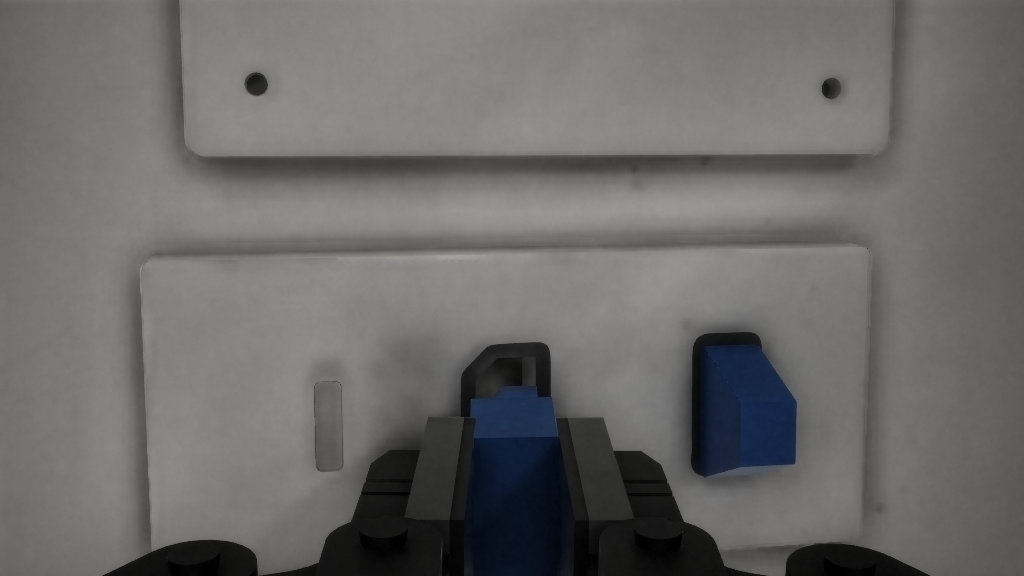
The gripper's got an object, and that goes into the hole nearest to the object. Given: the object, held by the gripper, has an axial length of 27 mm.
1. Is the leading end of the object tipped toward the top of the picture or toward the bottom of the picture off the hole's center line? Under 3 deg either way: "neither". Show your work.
Leading end at (512, 440)
20 mm back along its center line: (514, 489)
If it were straight, that would be at (538, 476)
The difference has a component of 13.4 px toward the bottom of the picture
At about 6.94 px/mm, that's 13.4 / 6.94 = 1.9 mm
Its back end leans asin(1.9 / 20) = 5° that way, so its leading end points toward the top of the picture
=> Up
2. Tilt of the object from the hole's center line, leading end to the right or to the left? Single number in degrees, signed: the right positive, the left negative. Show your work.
Leading end at (512, 440)
20 mm back along its center line: (514, 489)
If it were straight, that would be at (538, 476)
The difference has a component of 24.0 px to the left
At about 7.02 px/mm, that's 24.0 / 7.02 = 3.4 mm
Its back end leans asin(3.4 / 20) = 10° that way, so its leading end points to the right
=> +10
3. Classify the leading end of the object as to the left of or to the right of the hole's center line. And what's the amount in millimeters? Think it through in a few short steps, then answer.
Leading end at (512, 440), hole at (506, 415)
Gap along the axis ≈ 1.5 mm
Pushed straight in, it lands at (510, 437)
Its miss has a component of 4.1 px to the right
Scale that way ≈ 6.22 px/mm
Offset = 4.1 / 6.22 = 0.7 mm
=> Right, 0.7 mm
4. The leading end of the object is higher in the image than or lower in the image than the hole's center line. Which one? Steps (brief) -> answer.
Leading end at (512, 440), hole at (506, 415)
Gap along the axis ≈ 1.5 mm
Pushed straight in, it lands at (510, 437)
Its miss has a component of 22.3 px toward the bottom of the picture
Scale that way ≈ 6.18 px/mm
Offset = 22.3 / 6.18 = 3.6 mm
=> Lower
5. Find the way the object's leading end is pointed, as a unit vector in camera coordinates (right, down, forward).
[-0.01, -0.22, 0.98]
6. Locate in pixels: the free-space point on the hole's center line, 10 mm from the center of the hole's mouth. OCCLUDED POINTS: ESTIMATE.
(518, 430)
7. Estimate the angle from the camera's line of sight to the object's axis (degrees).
20 deg
